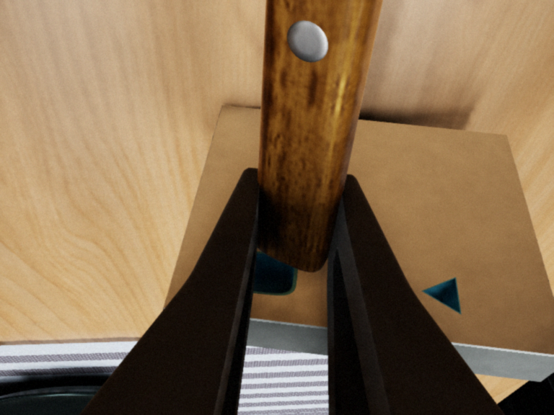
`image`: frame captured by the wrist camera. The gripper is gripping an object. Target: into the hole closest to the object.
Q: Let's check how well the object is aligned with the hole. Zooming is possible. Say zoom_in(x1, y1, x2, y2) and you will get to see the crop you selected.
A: zoom_in(120, 60, 430, 370)
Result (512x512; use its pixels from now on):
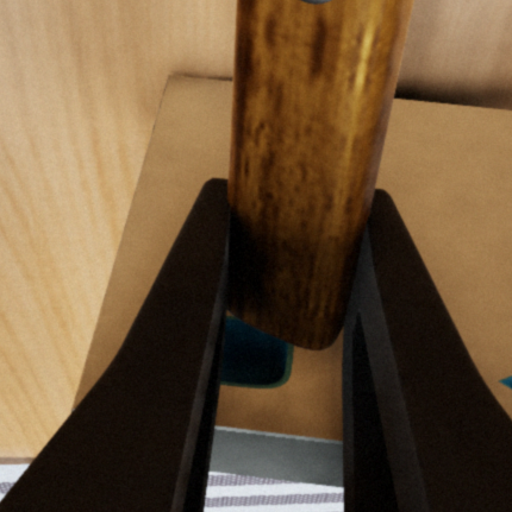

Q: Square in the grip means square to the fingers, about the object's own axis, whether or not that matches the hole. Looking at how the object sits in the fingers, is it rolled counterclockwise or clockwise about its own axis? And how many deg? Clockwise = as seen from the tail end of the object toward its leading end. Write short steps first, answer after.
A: Across its leading end, its midline runs from (239, 299) to (330, 338)
Square in the fingers, that would run from (233, 315) to (334, 321)
So it's rolled about 24° clockwise
=> Clockwise, 24°

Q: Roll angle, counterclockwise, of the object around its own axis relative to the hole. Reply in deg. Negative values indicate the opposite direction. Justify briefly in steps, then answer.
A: Across its leading end, its midline runs from (239, 299) to (330, 338)
Matched to the hole, that would run from (233, 312) to (334, 324)
So it's rolled about 20° clockwise
=> -20

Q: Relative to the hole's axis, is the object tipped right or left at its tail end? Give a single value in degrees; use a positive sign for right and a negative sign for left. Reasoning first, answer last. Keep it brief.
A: Leading end at (284, 318)
50 mm back along its center line: (322, 12)
If it were straight, that would be at (319, 14)
The difference has a component of 3.3 px right
At about 10.95 px/mm, that's 3.3 / 10.95 = 0.3 mm
Its tail end leans asin(0.3 / 50) = 0° that way
=> 0

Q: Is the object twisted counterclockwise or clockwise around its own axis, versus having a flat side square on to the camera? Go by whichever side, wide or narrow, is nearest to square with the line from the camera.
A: Clockwise

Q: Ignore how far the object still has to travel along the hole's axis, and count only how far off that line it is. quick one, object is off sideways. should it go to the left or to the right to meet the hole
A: to the left

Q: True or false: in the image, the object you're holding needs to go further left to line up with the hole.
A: True

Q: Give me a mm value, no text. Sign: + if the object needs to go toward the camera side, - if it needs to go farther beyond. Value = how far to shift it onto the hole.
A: -0.8

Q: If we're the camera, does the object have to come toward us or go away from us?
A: away from us

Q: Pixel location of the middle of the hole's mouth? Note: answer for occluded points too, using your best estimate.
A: (227, 349)

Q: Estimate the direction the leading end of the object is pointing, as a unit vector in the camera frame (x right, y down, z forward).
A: [-0.05, 0.63, 0.77]

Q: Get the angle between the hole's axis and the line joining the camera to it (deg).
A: 31°

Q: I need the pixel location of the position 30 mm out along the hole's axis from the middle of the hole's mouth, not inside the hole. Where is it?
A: (229, 220)

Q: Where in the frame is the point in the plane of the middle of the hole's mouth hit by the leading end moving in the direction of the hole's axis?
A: (279, 357)

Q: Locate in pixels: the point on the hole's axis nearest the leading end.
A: (227, 309)

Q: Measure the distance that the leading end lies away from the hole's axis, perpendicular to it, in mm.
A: 8.0 mm

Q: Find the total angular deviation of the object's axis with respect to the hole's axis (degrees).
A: 0°
